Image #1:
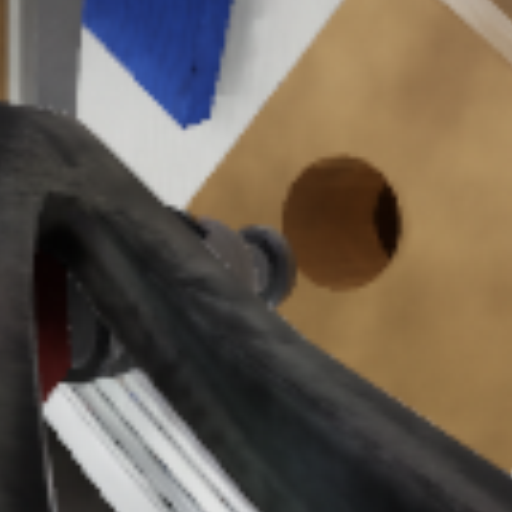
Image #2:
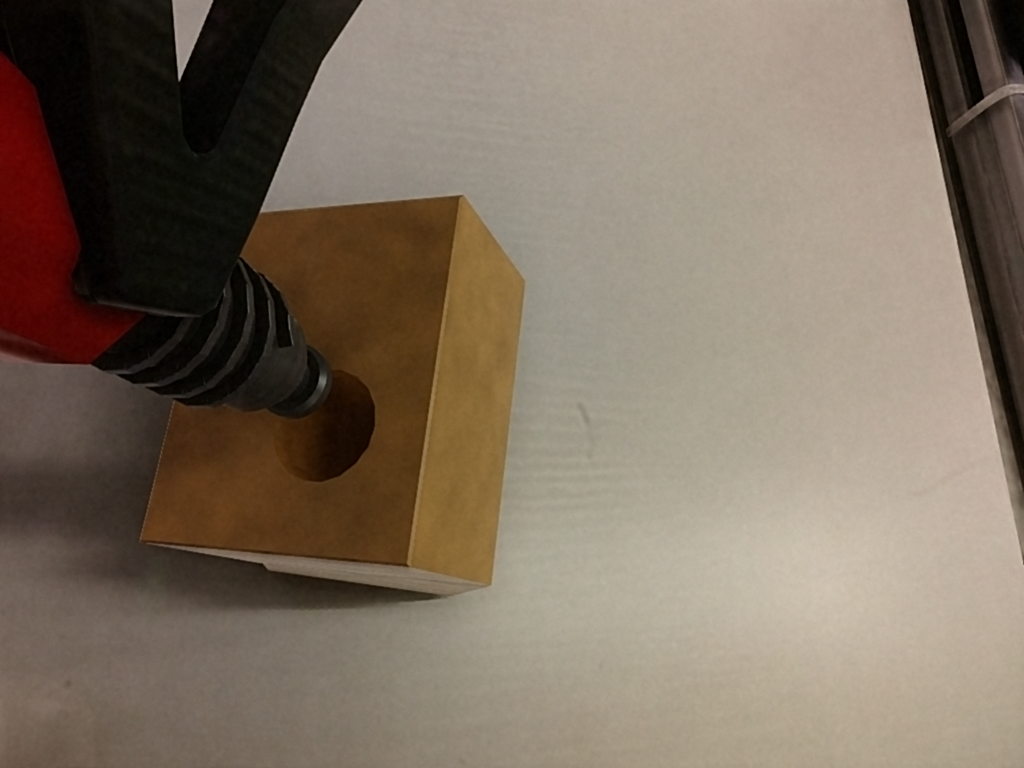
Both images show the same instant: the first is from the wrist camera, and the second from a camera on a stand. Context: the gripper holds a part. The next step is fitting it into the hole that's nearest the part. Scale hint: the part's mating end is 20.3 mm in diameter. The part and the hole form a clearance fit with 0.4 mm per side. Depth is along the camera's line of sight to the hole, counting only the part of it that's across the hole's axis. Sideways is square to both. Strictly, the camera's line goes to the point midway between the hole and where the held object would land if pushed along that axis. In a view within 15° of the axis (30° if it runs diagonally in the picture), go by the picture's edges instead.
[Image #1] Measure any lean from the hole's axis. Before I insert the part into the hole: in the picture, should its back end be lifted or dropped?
Lifted
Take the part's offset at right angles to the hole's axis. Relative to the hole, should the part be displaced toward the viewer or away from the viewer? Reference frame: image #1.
Toward the viewer
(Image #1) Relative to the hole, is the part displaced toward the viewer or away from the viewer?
Away from the viewer
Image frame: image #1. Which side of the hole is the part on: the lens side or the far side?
the far side
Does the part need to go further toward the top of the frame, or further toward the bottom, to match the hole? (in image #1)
Further toward the top
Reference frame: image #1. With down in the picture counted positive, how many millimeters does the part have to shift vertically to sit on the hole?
-5.5 mm
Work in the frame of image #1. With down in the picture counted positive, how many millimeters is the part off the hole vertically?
5.5 mm
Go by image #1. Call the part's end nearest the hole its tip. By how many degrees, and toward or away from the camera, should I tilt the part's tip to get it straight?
4.8 degrees, away from the camera.
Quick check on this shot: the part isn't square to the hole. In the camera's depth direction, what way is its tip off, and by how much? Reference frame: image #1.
Toward the camera, 4.8°
